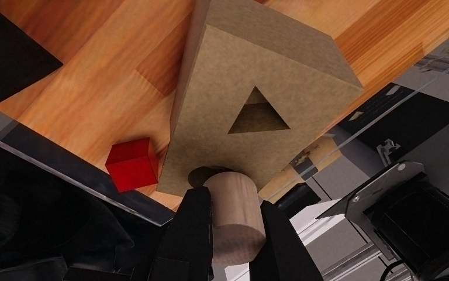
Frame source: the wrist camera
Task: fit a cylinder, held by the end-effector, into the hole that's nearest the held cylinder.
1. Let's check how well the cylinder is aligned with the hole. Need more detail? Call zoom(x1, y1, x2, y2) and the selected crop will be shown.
zoom(160, 140, 290, 270)
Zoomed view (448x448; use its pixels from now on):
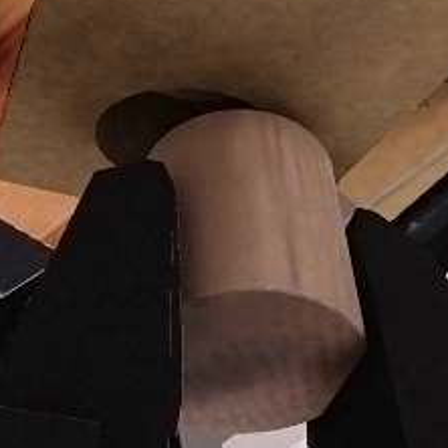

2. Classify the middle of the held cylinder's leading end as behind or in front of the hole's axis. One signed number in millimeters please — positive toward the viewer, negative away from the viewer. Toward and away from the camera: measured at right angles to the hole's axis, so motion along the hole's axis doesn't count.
0.6

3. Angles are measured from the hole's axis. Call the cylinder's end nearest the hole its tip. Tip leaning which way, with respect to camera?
Away from the camera.

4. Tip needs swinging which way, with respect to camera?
Toward the camera.

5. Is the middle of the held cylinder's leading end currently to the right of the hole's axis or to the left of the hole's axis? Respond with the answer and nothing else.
right

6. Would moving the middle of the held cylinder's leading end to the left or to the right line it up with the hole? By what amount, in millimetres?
left, 7.8 mm

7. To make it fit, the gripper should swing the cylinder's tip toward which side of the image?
Right

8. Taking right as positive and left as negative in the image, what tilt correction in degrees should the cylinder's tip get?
3°
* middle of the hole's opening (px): (188,143)
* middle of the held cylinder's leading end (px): (237,181)
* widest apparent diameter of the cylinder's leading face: 190 px
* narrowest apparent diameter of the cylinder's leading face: 138 px
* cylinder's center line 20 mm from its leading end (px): (243,295)
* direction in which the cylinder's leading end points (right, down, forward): [-0.02, -0.53, 0.85]
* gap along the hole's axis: 6.5 mm
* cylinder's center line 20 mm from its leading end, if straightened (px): (232,317)
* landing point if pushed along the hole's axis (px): (238,144)
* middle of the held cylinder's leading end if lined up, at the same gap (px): (185,180)
